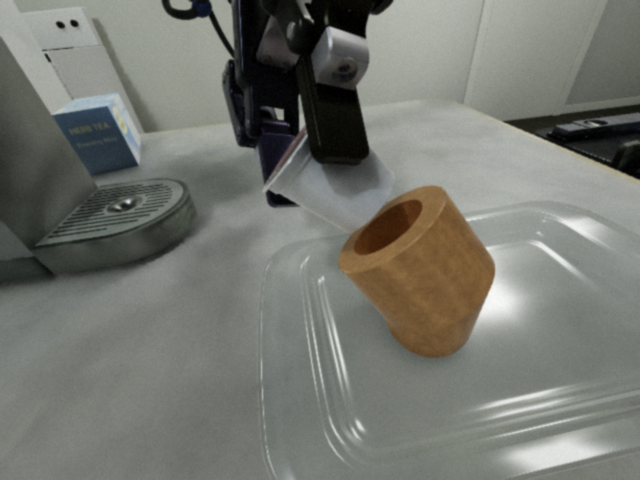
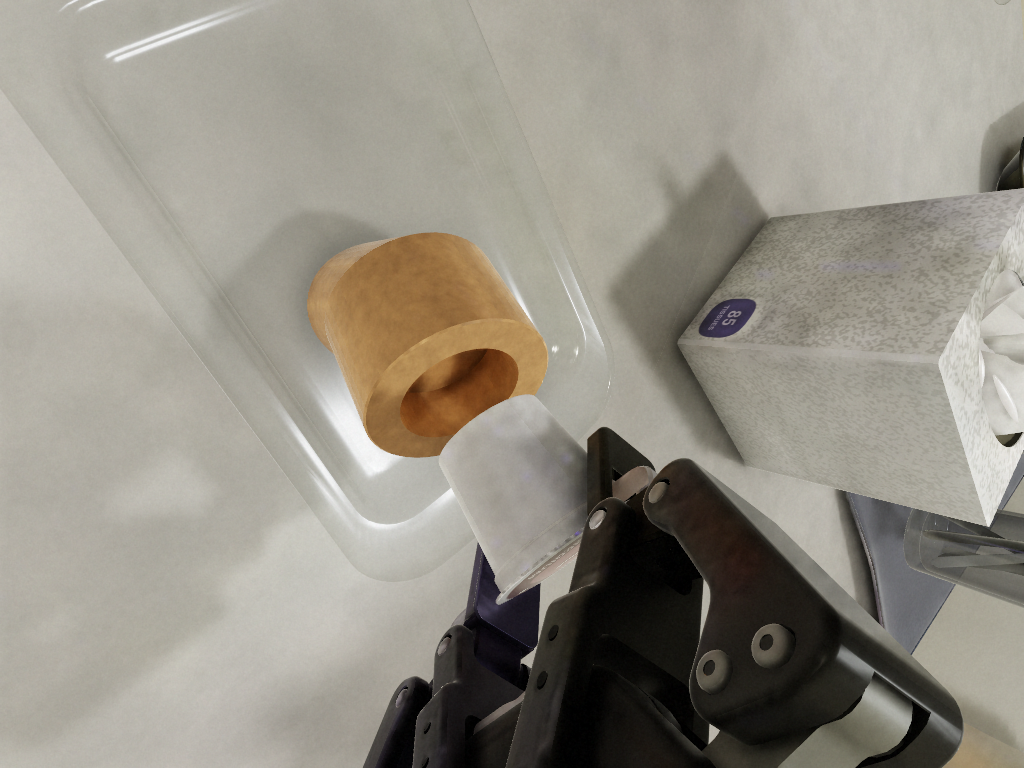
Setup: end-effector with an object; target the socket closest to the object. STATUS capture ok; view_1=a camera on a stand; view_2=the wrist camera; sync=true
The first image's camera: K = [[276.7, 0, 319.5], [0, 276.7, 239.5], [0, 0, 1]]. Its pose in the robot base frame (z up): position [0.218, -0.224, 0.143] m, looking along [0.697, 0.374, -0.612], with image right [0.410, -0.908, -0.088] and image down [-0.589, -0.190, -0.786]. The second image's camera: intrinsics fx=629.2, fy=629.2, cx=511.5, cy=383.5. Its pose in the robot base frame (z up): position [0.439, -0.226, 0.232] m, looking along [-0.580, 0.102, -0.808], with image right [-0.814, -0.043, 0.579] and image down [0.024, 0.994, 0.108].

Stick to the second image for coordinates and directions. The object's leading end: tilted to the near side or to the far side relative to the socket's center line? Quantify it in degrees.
Near side, 12 deg
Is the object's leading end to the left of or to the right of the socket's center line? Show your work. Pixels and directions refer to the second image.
Leading end at (488, 431), socket at (461, 395)
Gap along the axis ≈ 17.1 mm
Pushed straight in, it lands at (466, 391)
Its miss has a component of 6.7 px right
Scale that way ≈ 3.11 px/mm
Offset = 6.7 / 3.11 = 2.2 mm
Answer: Right
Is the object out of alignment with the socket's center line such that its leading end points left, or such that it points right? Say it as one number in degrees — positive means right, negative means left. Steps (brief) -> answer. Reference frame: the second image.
Leading end at (488, 431)
30 mm back along its center line: (544, 512)
If it were straight, that would be at (533, 512)
The difference has a component of 10.4 px right
At about 3.5 px/mm, that's 10.4 / 3.5 = 3.0 mm
Its tail end leans asin(3.0 / 30) = 6° that way, so its leading end points left
Answer: -6
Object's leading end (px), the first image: (367, 201)
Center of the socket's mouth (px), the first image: (385, 226)
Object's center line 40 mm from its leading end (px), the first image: (301, 149)
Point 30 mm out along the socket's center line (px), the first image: (349, 181)
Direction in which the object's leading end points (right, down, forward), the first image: [0.78, 0.53, 0.32]
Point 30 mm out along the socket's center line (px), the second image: (500, 468)
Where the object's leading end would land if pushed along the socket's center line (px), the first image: (387, 227)
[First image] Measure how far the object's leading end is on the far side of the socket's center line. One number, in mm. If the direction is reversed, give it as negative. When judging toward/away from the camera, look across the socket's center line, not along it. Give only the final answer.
-2.1
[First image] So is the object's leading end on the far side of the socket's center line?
No
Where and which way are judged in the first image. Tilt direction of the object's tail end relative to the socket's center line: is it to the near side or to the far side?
Near side
